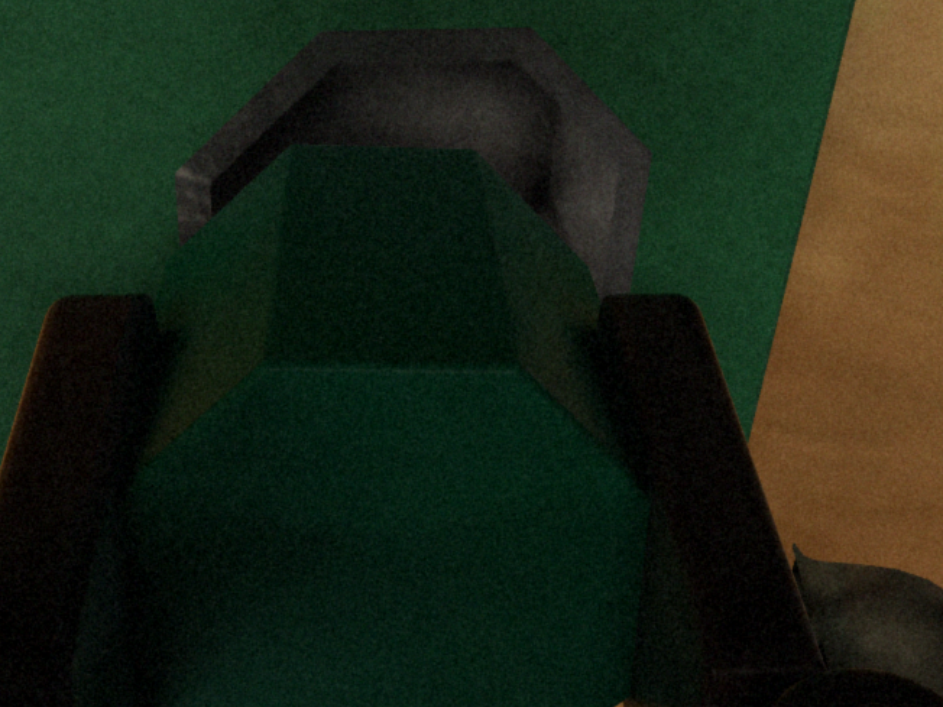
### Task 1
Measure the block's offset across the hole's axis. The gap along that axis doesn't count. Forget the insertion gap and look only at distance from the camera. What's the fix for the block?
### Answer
Move it toward the camera.
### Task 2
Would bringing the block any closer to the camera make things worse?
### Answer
No
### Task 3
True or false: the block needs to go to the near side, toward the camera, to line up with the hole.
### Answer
True
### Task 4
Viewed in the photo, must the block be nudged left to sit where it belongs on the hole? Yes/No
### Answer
No
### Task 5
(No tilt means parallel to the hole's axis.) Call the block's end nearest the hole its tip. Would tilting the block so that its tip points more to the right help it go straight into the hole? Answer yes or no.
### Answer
no
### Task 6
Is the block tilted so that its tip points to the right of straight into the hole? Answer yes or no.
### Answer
yes
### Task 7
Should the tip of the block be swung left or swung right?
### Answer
It should be swung left.
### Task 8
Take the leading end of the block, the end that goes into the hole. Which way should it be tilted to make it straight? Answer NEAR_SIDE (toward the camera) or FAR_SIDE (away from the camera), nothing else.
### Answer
NEAR_SIDE
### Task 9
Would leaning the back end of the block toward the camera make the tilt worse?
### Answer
Yes
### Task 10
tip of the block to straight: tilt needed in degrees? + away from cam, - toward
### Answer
-9.5°
